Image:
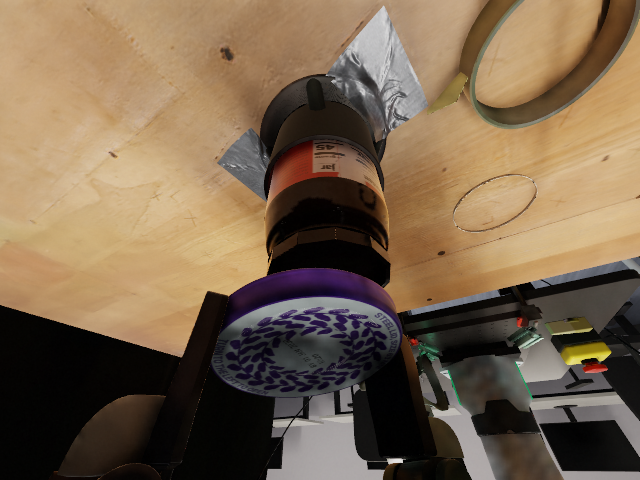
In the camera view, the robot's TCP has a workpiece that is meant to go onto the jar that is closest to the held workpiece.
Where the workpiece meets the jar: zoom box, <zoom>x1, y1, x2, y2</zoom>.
<zoom>200, 110, 520, 430</zoom>
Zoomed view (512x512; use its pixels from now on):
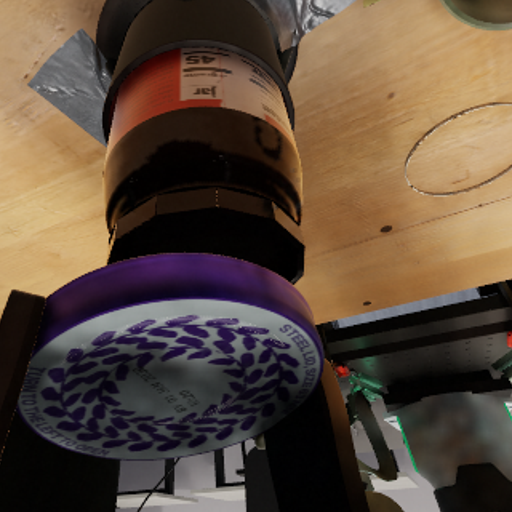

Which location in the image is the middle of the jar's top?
[205, 273]

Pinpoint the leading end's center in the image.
[171, 357]

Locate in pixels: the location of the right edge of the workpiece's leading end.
[311, 341]

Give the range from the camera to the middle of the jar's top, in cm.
11.7 cm

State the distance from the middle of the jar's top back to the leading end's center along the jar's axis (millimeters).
29.0 mm

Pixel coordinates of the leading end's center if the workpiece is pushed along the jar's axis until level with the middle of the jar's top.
[173, 253]

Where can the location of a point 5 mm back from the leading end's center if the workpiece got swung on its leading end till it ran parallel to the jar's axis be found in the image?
[170, 379]

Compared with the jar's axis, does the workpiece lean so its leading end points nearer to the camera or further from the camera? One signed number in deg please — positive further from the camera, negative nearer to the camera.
11

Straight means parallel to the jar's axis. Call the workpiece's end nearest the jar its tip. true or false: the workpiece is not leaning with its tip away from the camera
false

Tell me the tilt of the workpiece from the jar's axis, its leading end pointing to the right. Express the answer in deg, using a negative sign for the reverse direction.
-6

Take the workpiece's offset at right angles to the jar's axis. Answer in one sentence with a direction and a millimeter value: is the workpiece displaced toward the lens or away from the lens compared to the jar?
It is displaced 10.6 mm toward the lens.

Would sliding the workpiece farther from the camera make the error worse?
No
